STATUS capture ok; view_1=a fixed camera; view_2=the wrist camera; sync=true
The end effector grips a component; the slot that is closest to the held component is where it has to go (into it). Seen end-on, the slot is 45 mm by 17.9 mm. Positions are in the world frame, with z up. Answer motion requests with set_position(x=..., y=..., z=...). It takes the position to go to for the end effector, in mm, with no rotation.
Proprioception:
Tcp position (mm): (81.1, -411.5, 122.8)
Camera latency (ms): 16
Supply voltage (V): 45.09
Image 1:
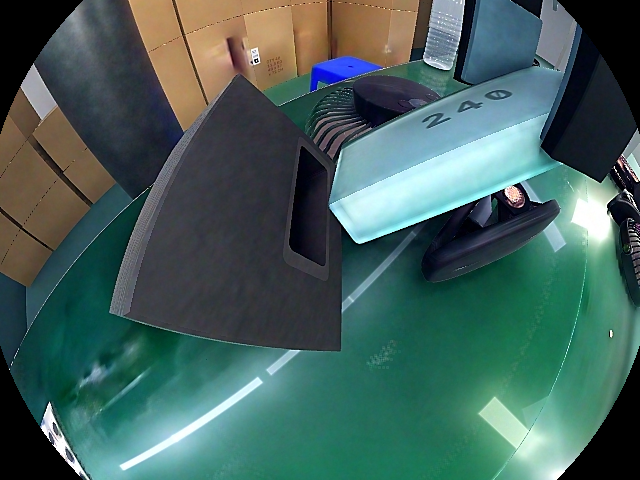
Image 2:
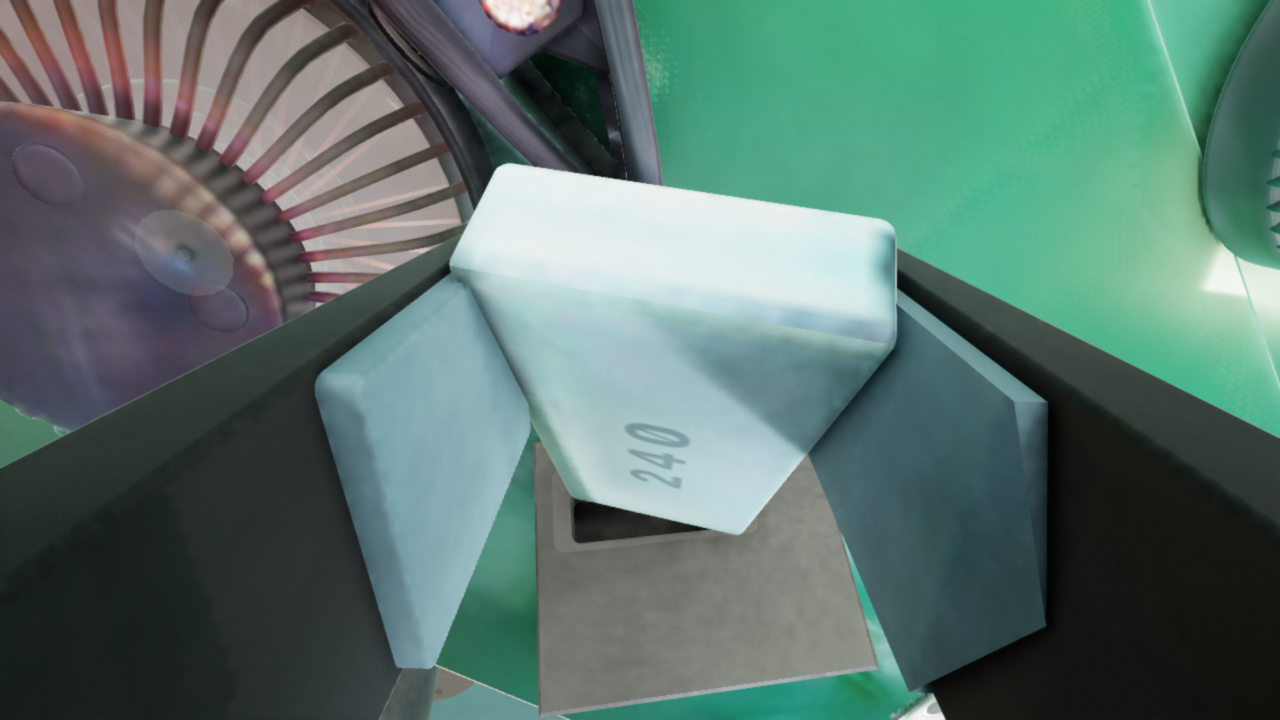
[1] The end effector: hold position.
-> set_position(x=81.1, y=-411.5, z=122.8)

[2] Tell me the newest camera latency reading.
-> 16 ms
